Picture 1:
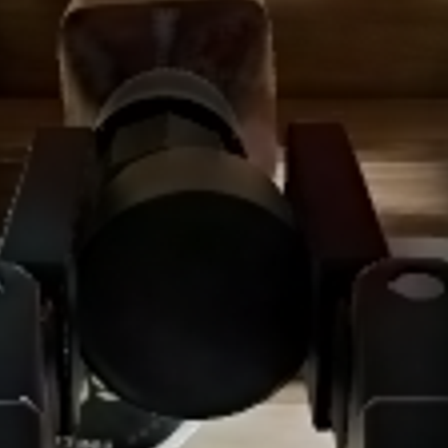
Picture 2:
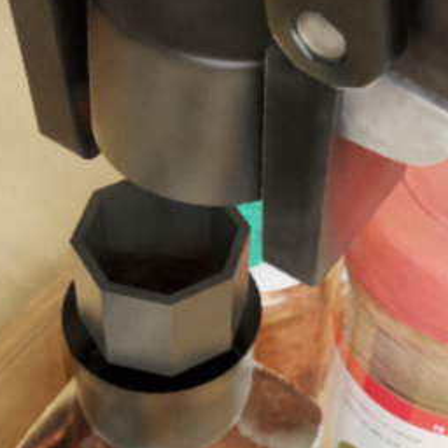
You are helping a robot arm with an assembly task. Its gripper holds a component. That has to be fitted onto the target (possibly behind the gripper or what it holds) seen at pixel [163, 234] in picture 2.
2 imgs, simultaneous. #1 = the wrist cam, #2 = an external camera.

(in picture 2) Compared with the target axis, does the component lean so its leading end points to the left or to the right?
Left
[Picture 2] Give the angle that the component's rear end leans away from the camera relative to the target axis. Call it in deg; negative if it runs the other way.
+4
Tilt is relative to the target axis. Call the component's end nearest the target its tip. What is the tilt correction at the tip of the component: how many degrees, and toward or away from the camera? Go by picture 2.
4° away from the camera
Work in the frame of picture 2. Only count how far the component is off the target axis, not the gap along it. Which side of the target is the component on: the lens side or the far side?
the far side
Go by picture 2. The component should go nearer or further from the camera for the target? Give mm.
Nearer, 1.0 mm.
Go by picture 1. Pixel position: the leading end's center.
(192, 248)
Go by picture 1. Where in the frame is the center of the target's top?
(164, 219)
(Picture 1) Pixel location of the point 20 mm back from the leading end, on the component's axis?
(194, 312)
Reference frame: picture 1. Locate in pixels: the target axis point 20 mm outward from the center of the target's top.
(160, 283)
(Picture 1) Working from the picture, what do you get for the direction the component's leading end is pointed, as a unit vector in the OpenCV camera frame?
[-0.01, -0.10, 1.00]
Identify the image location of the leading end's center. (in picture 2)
(212, 122)
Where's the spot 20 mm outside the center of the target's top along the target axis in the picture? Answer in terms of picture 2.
(158, 121)
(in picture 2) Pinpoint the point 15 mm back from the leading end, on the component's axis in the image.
(222, 16)
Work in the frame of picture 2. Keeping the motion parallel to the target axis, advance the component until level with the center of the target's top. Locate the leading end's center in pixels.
(210, 227)
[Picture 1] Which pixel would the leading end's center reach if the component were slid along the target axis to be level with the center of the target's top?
(192, 190)
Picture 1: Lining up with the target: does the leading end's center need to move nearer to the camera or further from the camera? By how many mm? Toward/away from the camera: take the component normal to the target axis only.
Further, 4.4 mm
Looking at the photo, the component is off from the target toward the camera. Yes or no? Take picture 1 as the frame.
Yes
